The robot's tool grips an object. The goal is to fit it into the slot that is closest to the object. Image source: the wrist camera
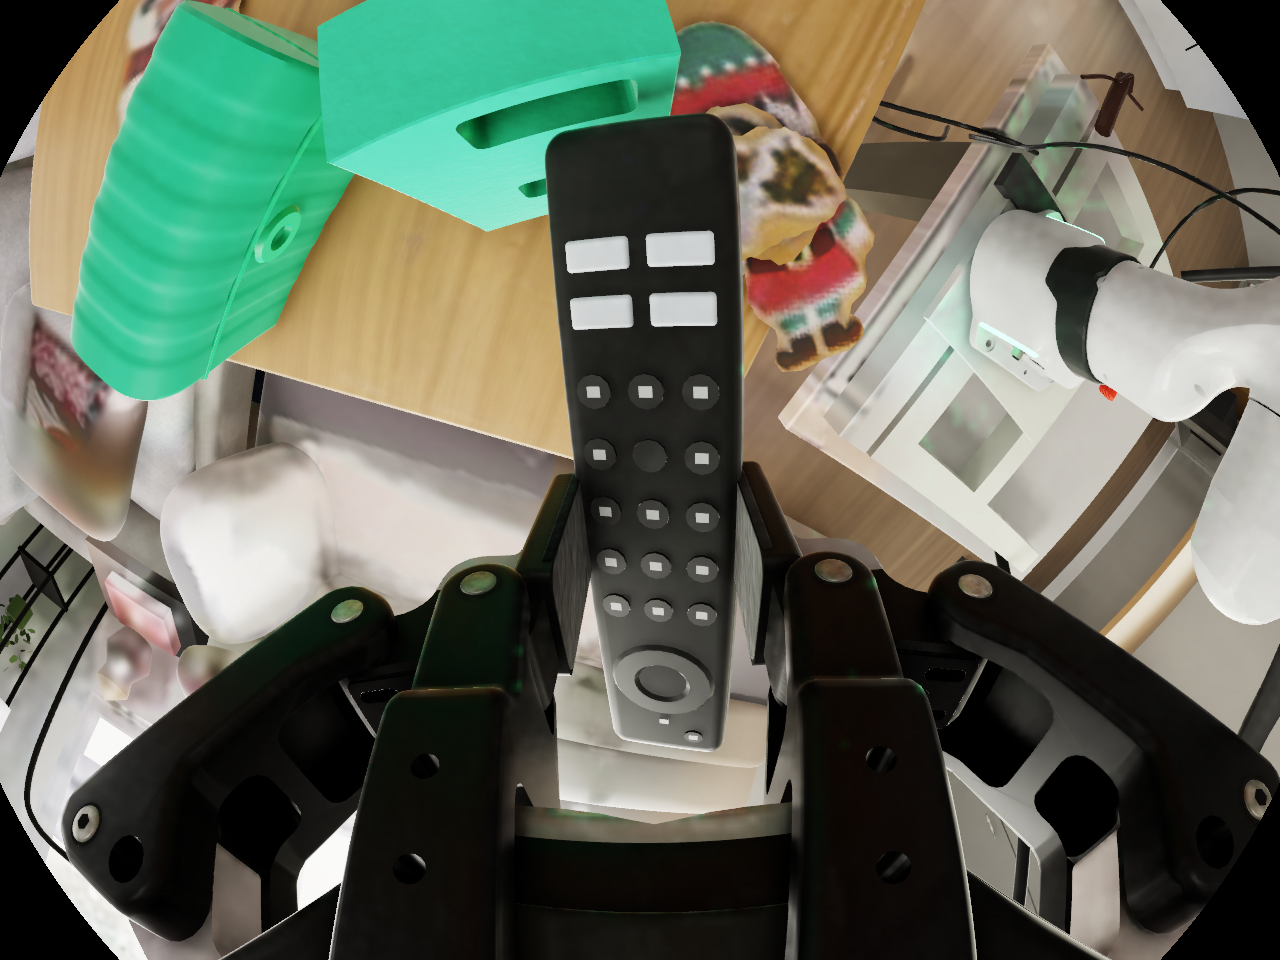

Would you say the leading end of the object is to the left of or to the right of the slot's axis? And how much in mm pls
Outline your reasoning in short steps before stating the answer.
Leading end at [640, 126], slot at [549, 114]
Gap along the axis ≈ 8.0 mm
Pushed straight in, it lands at [631, 90]
Its miss has a component of 85.3 px to the right
Scale that way ≈ 5.52 px/mm
Offset = 85.3 / 5.52 = 15.5 mm
Answer: 15.5 mm right
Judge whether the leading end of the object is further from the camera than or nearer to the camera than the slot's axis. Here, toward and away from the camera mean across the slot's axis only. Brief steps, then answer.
Leading end at [640, 126], slot at [549, 114]
Gap along the axis ≈ 8.0 mm
Pushed straight in, it lands at [631, 90]
Its miss has a component of 6.5 px nearer to the camera
Scale that way ≈ 2.12 px/mm
Offset = 6.5 / 2.12 = 3.1 mm
Answer: Nearer
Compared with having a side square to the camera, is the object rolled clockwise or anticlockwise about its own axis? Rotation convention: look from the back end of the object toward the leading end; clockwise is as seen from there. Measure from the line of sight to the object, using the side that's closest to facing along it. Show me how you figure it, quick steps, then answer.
Across its leading end, its midline runs from [562, 139] to [724, 119]
Square to the camera, that would run from [556, 135] to [724, 125]
So it's rolled about 13° anticlockwise
Answer: Anticlockwise
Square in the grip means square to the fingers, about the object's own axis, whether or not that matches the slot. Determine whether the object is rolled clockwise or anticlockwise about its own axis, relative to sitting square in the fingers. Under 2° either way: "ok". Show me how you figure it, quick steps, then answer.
Across its leading end, its midline runs from [562, 139] to [724, 119]
Square in the fingers, that would run from [557, 135] to [724, 124]
So it's rolled about 12° anticlockwise
Answer: Anticlockwise
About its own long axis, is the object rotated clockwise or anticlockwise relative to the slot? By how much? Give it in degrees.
15° anticlockwise
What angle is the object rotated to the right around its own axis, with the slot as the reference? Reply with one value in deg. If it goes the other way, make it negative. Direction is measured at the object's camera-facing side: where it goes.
-15
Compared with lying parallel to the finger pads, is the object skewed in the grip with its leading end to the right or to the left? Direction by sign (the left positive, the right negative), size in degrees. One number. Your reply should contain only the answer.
0
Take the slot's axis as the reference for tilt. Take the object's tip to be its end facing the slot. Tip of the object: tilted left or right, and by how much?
Right by 8°
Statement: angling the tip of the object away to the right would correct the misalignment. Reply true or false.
false
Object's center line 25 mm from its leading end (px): [649, 258]
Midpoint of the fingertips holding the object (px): [658, 506]
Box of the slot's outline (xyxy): [450, 76, 637, 151]
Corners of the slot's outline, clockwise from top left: [450, 126], [637, 76], [637, 111], [478, 151]
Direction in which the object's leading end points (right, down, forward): [-0.06, -0.91, -0.42]
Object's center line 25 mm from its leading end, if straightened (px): [669, 255]
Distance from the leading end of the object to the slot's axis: 15.7 mm
